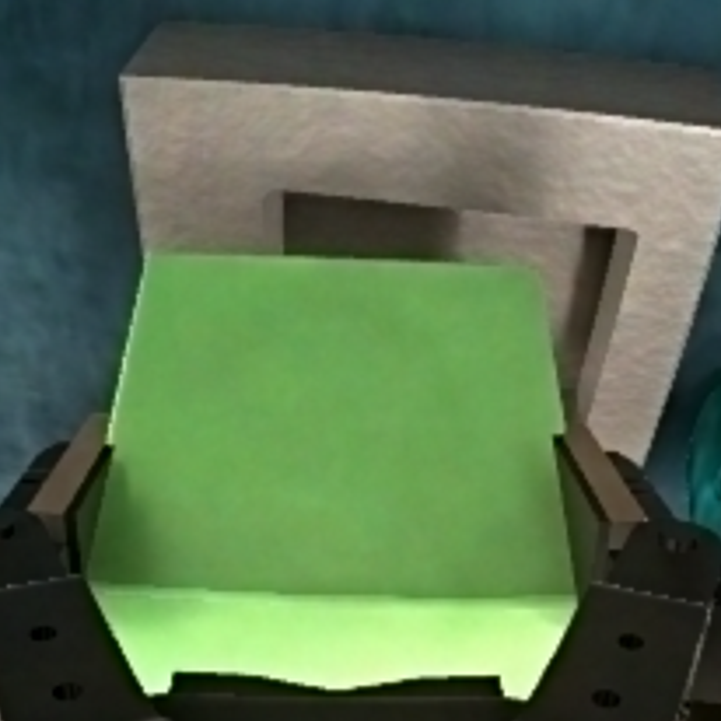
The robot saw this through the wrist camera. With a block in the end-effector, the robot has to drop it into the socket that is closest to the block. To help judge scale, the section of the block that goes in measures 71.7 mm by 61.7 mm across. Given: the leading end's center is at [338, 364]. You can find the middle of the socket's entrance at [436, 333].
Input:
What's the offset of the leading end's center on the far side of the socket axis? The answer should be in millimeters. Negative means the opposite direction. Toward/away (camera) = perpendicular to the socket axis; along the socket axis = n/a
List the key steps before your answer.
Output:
Leading end at [338, 364], socket at [436, 333]
Gap along the axis ≈ 19.9 mm
Pushed straight in, it lands at [352, 300]
Its miss has a component of 19.3 px nearer to the camera
Scale that way ≈ 3.46 px/mm
Offset = 19.3 / 3.46 = 5.6 mm
Answer: -5.6

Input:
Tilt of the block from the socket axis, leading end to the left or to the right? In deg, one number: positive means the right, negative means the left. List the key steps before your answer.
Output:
Leading end at [338, 364]
50 mm back along its center line: [322, 590]
If it were straight, that would be at [293, 573]
The difference has a component of 31.2 px to the right
At about 6.03 px/mm, that's 31.2 / 6.03 = 5.2 mm
Its rear end leans asin(5.2 / 50) = 6° that way, so its leading end points to the left
Answer: -6

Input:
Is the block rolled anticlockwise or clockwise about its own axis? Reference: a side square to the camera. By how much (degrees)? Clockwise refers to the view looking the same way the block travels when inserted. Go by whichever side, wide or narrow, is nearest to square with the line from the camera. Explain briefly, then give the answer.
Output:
Across its leading end, its midline runs from [163, 354] to [514, 371]
Square to the camera, that would run from [163, 350] to [513, 375]
So it's rolled about 2° anticlockwise
Answer: Anticlockwise, 2°

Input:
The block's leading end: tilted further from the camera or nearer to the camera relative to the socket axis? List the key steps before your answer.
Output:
If it were straight, the block would be seen about 45° from end-on
It's seen about 50° from end-on
Its rear end leans 50 - 45 = 5° further from the camera, so its leading end points nearer to the camera
Answer: Nearer

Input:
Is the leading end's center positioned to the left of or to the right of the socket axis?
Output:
Left

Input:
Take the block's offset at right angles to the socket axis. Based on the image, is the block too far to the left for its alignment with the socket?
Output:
Yes
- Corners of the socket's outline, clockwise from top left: [258, 188], [640, 225], [581, 448], [270, 415]
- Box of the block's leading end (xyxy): [143, 245, 539, 456]
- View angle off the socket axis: 42°
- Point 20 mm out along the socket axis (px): [429, 398]
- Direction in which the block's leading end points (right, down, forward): [0.04, -0.70, 0.71]
